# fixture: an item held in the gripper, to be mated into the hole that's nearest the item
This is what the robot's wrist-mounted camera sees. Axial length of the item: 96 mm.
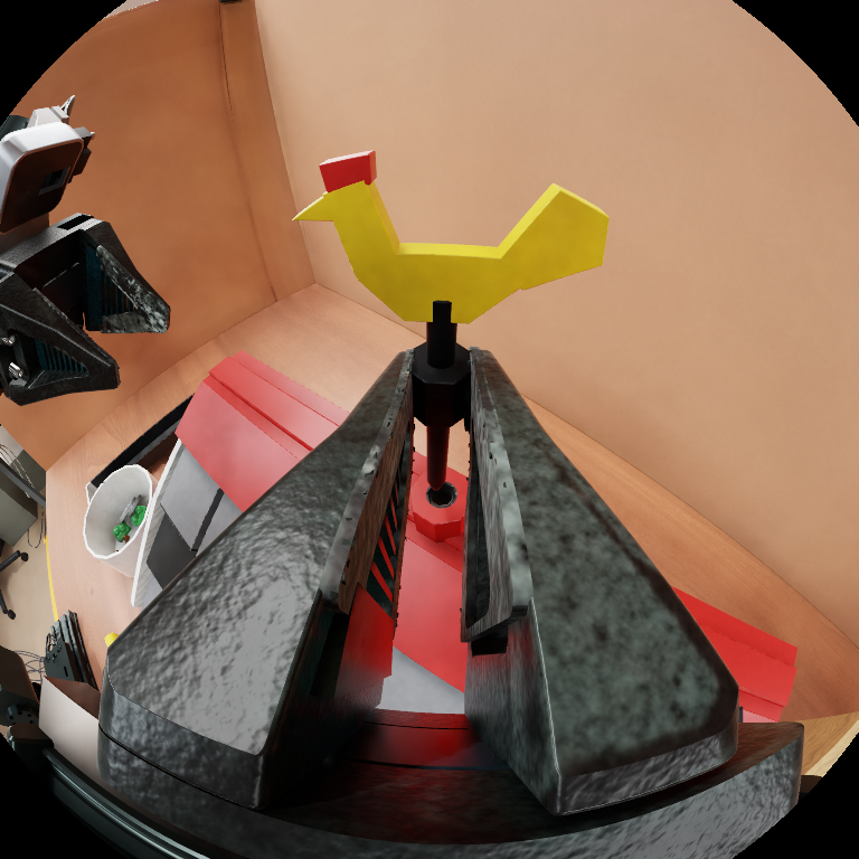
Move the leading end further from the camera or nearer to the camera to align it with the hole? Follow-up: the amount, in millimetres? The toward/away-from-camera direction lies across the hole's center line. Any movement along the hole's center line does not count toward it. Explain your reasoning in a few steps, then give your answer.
Leading end at (435, 487), hole at (441, 494)
Gap along the axis ≈ 8.0 mm
Pushed straight in, it lands at (436, 499)
Its miss has a component of 4.4 px nearer to the camera
Scale that way ≈ 2.52 px/mm
Offset = 4.4 / 2.52 = 1.7 mm
So: Further, 1.7 mm

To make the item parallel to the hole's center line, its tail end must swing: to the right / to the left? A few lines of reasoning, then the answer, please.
Leading end at (435, 487)
50 mm back along its center line: (440, 373)
If it were straight, that would be at (425, 372)
The difference has a component of 14.7 px to the right
At about 4.59 px/mm, that's 14.7 / 4.59 = 3.2 mm
Its tail end leans asin(3.2 / 50) = 4° that way, so its leading end points to the left
So: Left

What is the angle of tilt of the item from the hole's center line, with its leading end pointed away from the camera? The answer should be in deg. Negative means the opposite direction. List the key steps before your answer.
If it were straight, the item would be seen about 30° from end-on
It's seen about 29° from end-on
Its tail end leans 30 - 29 = 1° nearer to the camera, so its leading end points further from the camera
So: +1
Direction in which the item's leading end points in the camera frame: [0.00, 0.62, 0.78]
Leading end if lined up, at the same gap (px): (440, 482)
